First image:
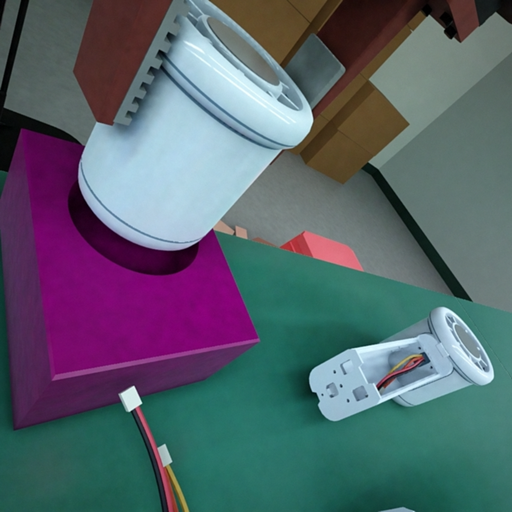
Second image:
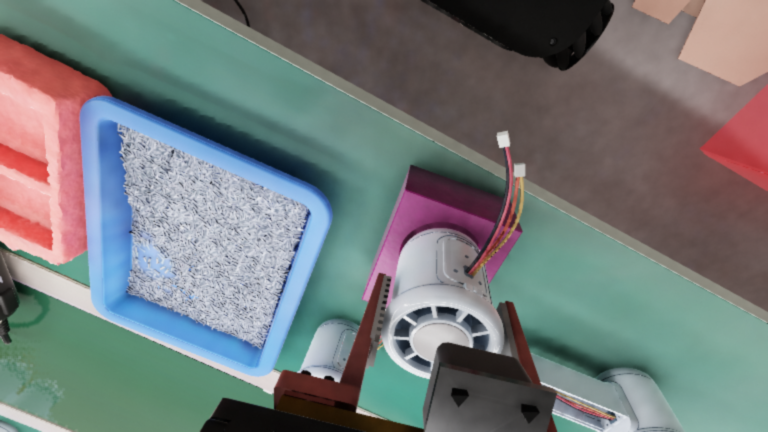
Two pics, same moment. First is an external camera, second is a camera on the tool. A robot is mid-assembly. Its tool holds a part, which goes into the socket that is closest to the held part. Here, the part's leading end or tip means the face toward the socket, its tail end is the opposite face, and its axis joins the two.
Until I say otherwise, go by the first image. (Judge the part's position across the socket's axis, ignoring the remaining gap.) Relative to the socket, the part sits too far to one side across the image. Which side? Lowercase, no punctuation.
left
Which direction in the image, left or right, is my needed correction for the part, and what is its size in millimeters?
Right, 2.1 mm
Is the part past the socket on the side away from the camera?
Yes
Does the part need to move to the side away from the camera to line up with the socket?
No
